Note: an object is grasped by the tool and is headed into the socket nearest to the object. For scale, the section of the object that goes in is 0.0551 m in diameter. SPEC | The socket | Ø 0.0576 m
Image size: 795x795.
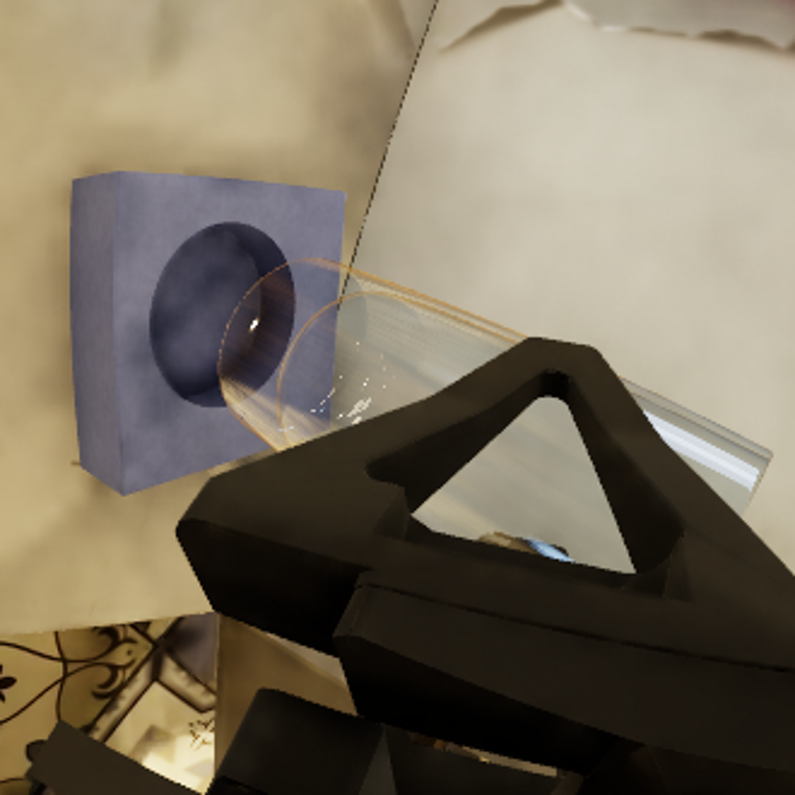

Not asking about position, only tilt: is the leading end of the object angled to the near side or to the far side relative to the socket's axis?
far side

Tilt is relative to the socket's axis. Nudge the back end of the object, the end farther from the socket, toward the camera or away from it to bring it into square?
Away from it

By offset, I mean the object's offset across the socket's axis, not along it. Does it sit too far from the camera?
Yes.

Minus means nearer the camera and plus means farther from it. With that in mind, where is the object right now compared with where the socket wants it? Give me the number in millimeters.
+9.2 mm

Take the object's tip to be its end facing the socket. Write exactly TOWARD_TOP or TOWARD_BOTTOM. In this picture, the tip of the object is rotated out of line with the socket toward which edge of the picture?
TOWARD_TOP

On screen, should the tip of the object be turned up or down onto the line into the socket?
down

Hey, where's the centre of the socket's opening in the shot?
(229, 316)

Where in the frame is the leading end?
(294, 346)

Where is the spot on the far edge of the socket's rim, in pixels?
(292, 330)

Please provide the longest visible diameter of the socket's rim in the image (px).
188

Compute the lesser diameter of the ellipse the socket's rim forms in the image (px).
143

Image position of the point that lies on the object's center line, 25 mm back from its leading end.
(351, 378)

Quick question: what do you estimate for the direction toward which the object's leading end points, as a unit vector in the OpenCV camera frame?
[-0.71, -0.45, 0.55]

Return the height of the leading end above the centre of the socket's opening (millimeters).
21.3

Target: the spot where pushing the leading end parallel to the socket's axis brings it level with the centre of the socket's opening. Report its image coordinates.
(247, 335)
